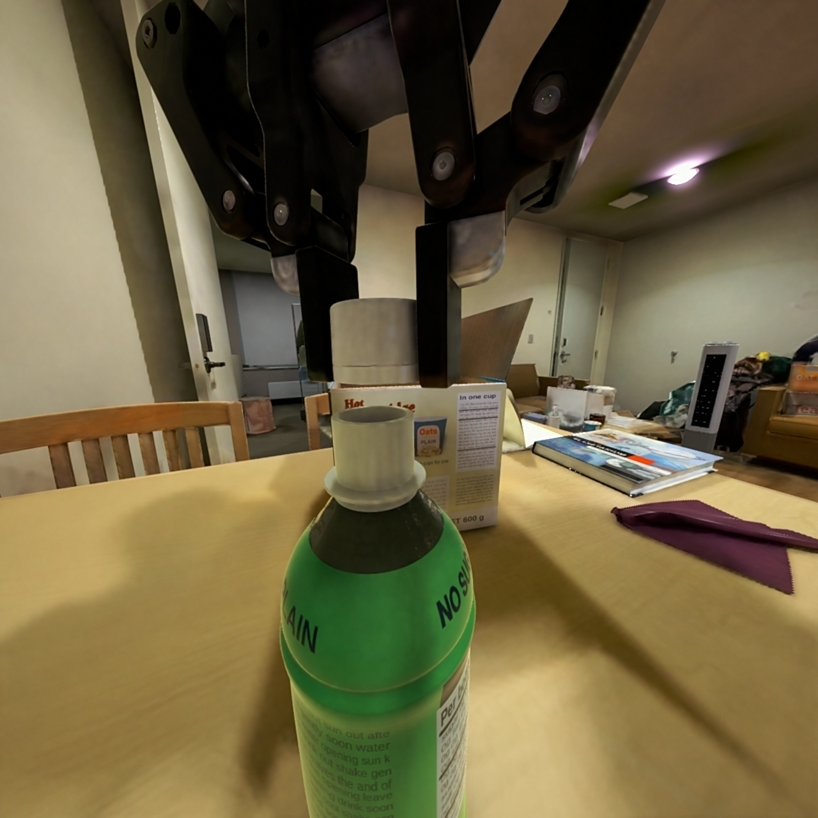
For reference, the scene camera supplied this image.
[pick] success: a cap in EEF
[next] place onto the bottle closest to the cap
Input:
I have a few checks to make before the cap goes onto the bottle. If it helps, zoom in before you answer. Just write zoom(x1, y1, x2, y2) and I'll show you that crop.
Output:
zoom(300, 260, 520, 480)
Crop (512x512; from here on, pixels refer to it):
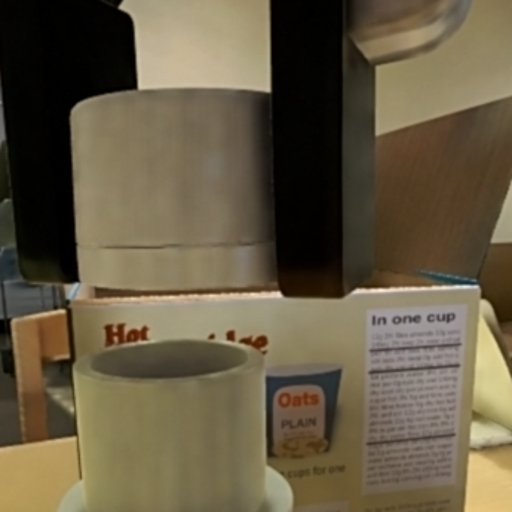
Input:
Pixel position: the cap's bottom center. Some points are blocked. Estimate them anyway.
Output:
(199, 275)
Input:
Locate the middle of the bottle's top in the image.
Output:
(170, 357)
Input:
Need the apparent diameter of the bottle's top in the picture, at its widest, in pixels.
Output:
193
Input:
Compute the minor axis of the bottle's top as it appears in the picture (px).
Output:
44
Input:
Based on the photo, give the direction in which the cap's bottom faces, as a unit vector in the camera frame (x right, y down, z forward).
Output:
[0.02, 0.98, 0.22]
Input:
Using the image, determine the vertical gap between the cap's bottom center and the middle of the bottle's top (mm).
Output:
10.6
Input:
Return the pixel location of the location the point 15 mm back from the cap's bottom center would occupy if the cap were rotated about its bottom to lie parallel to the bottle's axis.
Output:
(195, 157)
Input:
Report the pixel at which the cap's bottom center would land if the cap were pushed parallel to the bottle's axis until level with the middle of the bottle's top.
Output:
(202, 353)
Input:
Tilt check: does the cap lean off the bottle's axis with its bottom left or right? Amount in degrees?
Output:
0°
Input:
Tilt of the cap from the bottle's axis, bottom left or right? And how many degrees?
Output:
0°
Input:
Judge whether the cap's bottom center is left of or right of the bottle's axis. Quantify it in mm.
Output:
4.3 mm right
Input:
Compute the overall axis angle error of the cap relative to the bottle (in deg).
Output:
0
